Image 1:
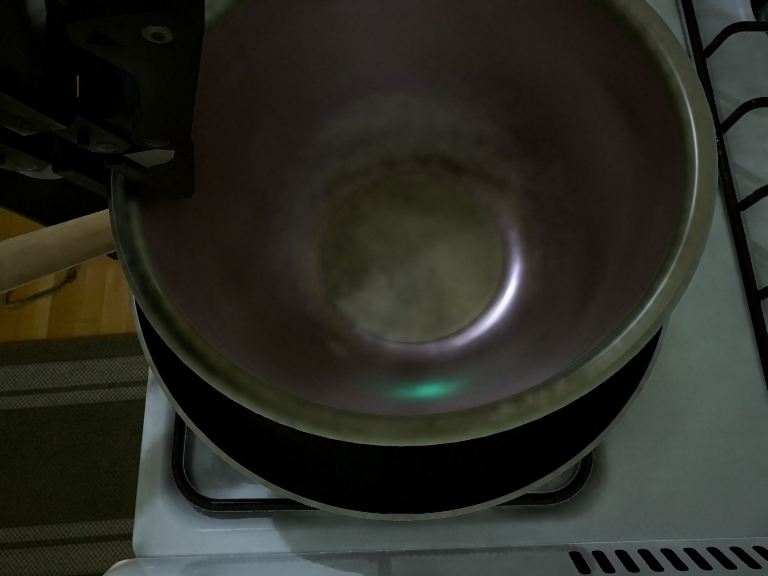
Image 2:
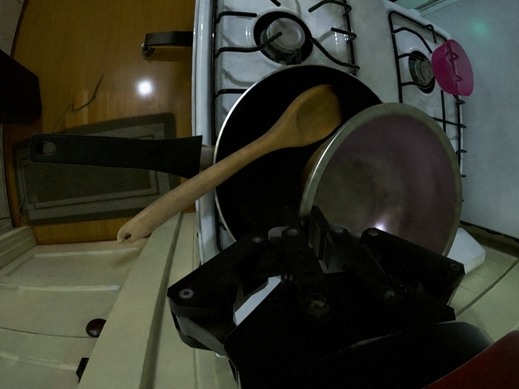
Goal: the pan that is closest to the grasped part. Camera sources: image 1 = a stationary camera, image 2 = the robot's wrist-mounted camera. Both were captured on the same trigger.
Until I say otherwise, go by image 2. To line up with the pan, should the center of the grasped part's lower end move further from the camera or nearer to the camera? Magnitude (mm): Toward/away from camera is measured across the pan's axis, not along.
Nearer, 9.7 mm

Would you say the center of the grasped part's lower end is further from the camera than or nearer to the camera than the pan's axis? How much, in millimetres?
Further, 9.7 mm

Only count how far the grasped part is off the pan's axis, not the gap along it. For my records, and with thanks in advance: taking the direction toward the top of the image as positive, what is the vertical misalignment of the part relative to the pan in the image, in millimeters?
-24.1 mm
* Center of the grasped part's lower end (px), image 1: x=411, y=255
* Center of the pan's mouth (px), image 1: x=400, y=233
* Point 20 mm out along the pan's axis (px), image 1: x=400, y=215
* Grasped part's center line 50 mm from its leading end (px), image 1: x=407, y=200
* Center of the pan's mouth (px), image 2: x=328, y=173
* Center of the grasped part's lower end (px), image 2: x=345, y=200
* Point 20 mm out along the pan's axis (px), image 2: x=337, y=175
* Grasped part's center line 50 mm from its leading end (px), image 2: x=373, y=209
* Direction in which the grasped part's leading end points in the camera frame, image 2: [-0.20, -0.15, 0.97]
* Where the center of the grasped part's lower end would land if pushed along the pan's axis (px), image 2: x=330, y=195
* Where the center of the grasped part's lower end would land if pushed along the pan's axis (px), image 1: x=409, y=282
